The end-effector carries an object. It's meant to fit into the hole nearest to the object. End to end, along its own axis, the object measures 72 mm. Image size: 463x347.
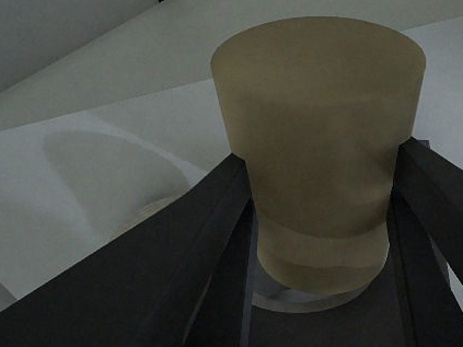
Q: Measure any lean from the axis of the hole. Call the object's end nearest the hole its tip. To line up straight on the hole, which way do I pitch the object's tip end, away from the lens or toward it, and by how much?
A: Toward the lens, 13°
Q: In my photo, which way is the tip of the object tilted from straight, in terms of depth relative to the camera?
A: Away from the camera
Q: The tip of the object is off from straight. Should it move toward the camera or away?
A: toward
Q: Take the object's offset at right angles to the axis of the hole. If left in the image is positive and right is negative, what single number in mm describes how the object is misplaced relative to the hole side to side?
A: -8.5 mm
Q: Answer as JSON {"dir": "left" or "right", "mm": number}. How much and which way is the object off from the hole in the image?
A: {"dir": "right", "mm": 8.5}
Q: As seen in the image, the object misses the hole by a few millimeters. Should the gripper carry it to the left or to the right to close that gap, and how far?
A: To the left, 8.5 mm
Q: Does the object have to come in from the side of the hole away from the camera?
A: No
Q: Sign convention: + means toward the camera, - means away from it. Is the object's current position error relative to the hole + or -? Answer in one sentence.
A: The error is +.
